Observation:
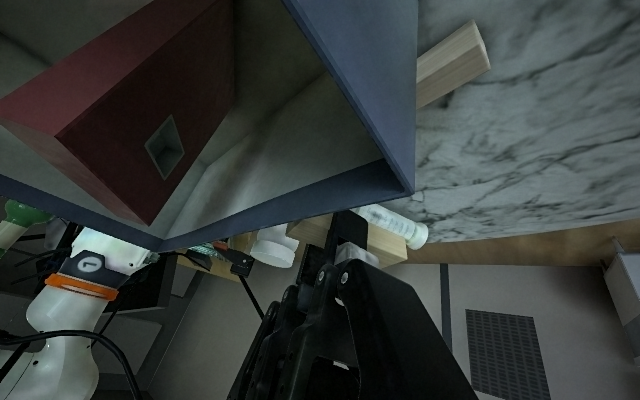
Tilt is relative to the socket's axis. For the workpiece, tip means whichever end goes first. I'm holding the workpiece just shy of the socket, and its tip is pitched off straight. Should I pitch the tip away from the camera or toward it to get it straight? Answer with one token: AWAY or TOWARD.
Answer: AWAY
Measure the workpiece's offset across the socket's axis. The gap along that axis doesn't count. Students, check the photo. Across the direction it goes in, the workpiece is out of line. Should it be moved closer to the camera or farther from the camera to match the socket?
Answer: Farther
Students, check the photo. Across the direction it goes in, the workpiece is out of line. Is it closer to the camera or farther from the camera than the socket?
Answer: Closer
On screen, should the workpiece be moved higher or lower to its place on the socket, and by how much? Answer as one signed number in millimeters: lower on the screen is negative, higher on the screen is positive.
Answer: +10 mm
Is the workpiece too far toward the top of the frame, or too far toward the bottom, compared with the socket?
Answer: Too far toward the bottom
